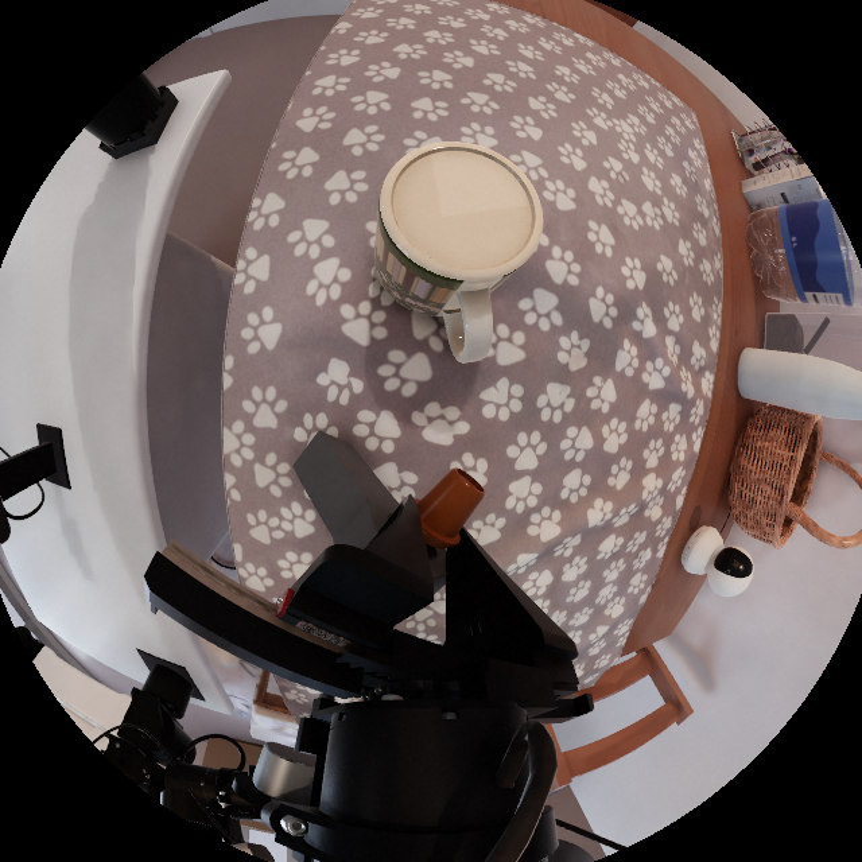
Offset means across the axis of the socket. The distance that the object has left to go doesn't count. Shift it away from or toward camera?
Away

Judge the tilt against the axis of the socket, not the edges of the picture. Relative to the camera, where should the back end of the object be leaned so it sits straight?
Away from the camera

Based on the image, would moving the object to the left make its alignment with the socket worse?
No

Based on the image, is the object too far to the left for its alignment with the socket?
No

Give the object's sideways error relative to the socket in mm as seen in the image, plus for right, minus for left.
+3.1 mm
